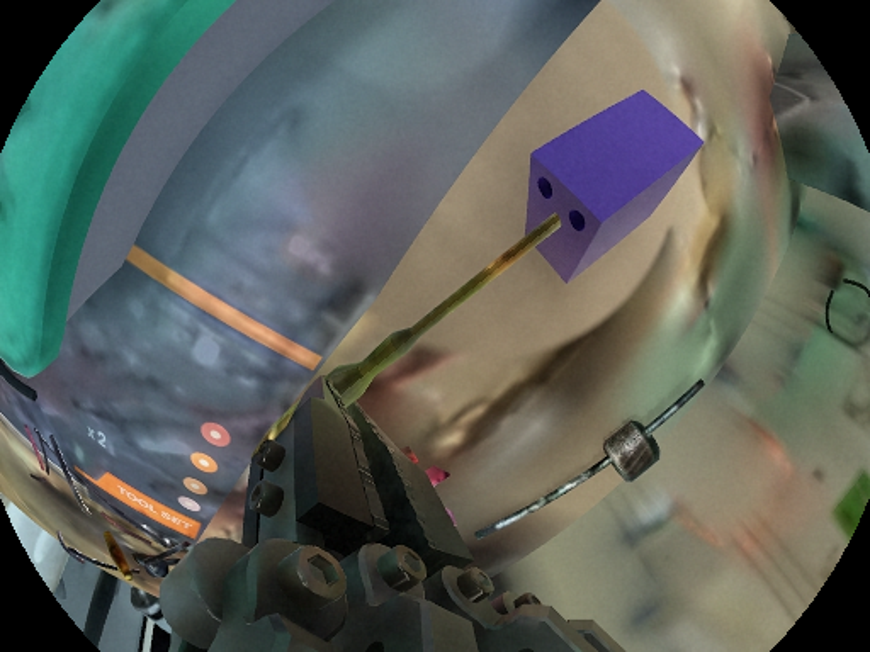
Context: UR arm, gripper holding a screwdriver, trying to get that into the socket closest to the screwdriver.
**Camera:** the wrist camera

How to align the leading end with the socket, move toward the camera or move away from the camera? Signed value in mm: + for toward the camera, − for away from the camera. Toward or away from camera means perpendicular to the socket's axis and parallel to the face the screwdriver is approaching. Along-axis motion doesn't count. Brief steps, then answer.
Leading end at (558, 219), socket at (576, 220)
Gap along the axis ≈ 3.3 mm
Pushed straight in, it lands at (567, 212)
Its miss has a component of 2.9 px away from the camera
Scale that way ≈ 1.7 px/mm
Offset = 2.9 / 1.7 = 1.7 mm
=> 1.7

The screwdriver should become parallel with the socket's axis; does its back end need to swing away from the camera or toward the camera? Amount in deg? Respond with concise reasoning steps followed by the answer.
If it were straight, the screwdriver would be seen about 66° from end-on
It's seen about 73° from end-on
Its back end leans 73 - 66 = 7° away from the camera, so its leading end points toward the camera
=> toward, 7°

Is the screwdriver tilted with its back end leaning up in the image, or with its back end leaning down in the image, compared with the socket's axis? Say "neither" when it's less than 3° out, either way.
neither

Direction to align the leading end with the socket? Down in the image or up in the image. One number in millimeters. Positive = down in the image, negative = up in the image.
3.0
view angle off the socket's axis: 63°
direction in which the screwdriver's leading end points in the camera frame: [0.77, -0.60, -0.20]
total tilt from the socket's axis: 7°
